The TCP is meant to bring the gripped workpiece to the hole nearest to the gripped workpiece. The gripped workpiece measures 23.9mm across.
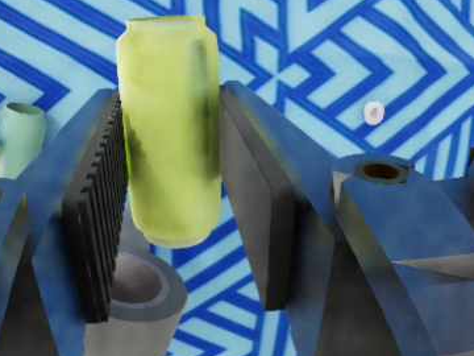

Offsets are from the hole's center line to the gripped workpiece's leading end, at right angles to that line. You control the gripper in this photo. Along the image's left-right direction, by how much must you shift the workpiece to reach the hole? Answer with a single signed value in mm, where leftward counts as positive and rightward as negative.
+10.8 mm
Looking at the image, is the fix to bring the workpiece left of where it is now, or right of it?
The fix is to bring it left.
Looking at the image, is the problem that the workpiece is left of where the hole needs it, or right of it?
It's right of it.
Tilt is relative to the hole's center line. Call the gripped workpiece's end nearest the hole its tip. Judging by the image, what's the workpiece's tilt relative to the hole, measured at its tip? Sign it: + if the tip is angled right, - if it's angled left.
19°
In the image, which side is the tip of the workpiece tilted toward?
Right
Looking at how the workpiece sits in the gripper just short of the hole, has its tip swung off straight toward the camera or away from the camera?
Its tip has swung 7° away from the camera.
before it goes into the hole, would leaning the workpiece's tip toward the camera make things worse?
no
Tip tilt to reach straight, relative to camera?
7° toward the camera.
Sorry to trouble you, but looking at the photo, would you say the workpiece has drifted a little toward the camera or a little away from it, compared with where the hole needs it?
toward
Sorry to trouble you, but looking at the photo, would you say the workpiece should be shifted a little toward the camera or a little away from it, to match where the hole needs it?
away
